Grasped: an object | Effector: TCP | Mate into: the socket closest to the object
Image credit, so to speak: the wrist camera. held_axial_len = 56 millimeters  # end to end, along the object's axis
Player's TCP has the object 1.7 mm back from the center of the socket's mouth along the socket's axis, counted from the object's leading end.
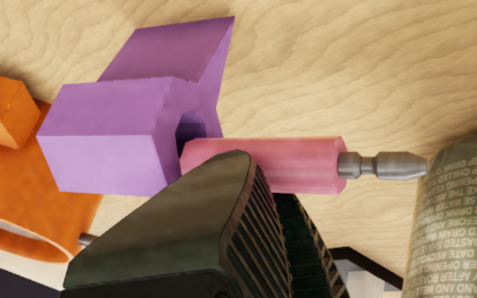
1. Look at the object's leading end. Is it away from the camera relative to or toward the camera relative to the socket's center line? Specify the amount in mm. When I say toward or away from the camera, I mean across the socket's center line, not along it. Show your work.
Leading end at (193, 163), socket at (192, 138)
Gap along the axis ≈ 1.7 mm
Pushed straight in, it lands at (187, 163)
Its miss has a component of 4.0 px toward the camera
Scale that way ≈ 2.19 px/mm
Offset = 4.0 / 2.19 = 1.8 mm
=> Toward, 1.8 mm
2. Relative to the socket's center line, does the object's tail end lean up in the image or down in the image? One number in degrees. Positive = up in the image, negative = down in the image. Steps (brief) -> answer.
Leading end at (193, 163)
50 mm back along its center line: (397, 165)
If it were straight, that would be at (397, 168)
The difference has a component of 2.7 px up in the image
At about 4.87 px/mm, that's 2.7 / 4.87 = 0.6 mm
Its tail end leans asin(0.6 / 50) = 1° that way, so its leading end points down in the image
=> 1
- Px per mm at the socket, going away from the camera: 2.2
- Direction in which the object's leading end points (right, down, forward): [-0.88, 0.00, 0.48]
